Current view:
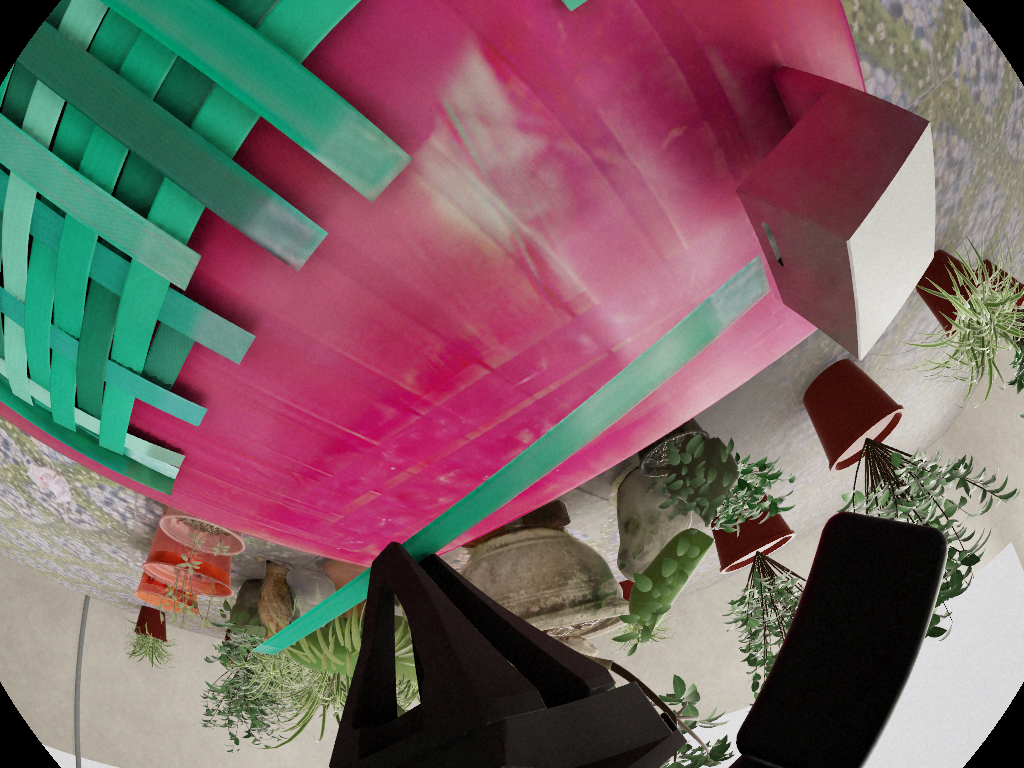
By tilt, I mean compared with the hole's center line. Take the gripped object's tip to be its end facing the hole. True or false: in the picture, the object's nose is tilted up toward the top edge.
False
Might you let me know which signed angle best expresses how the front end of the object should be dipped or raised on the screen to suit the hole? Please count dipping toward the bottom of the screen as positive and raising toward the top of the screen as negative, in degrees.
-4°
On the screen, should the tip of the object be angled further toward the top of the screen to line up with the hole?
Yes
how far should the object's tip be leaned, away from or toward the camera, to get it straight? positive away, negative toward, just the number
-2°
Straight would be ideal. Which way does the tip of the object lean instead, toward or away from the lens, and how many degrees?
Away from the lens, 2°
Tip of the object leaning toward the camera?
No
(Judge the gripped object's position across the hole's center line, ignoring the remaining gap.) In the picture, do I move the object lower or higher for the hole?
Move it higher in the picture.
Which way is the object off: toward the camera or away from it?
Away from the camera, 4.6 mm.
